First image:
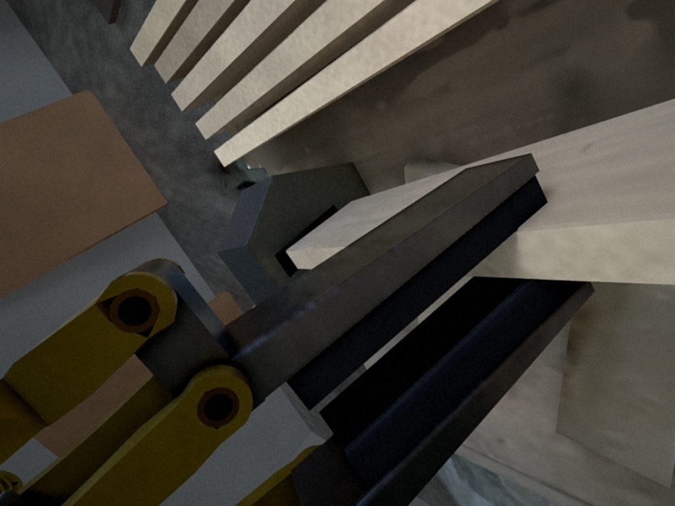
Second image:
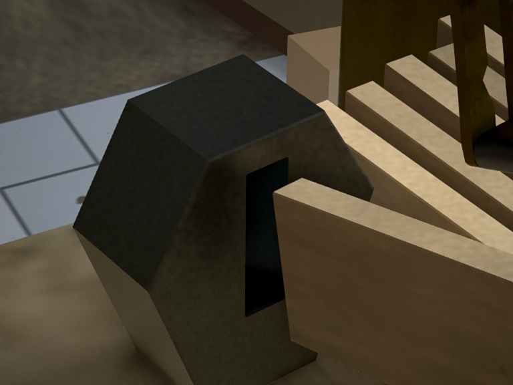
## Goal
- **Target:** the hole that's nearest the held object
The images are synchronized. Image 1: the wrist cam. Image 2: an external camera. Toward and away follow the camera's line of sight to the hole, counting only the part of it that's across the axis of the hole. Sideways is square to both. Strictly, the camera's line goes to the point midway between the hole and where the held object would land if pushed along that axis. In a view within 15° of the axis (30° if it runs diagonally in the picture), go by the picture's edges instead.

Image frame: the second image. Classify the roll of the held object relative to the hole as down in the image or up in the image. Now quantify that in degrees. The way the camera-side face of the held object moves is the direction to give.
Up, 0.9°

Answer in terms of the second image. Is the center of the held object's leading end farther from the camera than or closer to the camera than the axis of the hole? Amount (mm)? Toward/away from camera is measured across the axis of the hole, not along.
Farther, 1.7 mm

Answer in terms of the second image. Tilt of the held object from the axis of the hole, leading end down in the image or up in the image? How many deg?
Down, 11.5°

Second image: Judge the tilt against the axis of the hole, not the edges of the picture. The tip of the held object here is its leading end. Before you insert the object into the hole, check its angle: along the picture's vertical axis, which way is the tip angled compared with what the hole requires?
Down

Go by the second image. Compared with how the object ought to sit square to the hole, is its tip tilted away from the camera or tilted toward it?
Away from the camera

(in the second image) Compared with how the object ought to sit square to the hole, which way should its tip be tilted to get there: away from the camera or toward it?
Toward it

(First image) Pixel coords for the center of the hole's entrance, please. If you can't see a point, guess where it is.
(313, 239)

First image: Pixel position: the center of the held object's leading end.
(325, 233)

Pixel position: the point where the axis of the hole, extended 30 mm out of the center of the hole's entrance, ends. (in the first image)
(341, 233)

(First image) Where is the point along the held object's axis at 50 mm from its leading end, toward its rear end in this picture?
(365, 227)

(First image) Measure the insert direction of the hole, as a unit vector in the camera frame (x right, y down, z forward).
[-0.62, 0.08, 0.78]

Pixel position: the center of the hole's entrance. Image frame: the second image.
(266, 238)

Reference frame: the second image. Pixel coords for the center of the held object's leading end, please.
(295, 260)

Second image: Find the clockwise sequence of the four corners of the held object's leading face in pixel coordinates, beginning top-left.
(271, 192), (302, 176), (319, 324), (289, 341)

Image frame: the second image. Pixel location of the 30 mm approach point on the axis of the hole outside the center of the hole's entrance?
(321, 282)

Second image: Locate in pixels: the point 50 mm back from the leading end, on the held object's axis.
(401, 303)

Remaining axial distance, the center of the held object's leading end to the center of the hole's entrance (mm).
14.4 mm

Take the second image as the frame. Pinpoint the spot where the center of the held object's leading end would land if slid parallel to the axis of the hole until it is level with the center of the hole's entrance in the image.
(269, 239)

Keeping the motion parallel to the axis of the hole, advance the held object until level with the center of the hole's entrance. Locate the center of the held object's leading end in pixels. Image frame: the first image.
(312, 236)
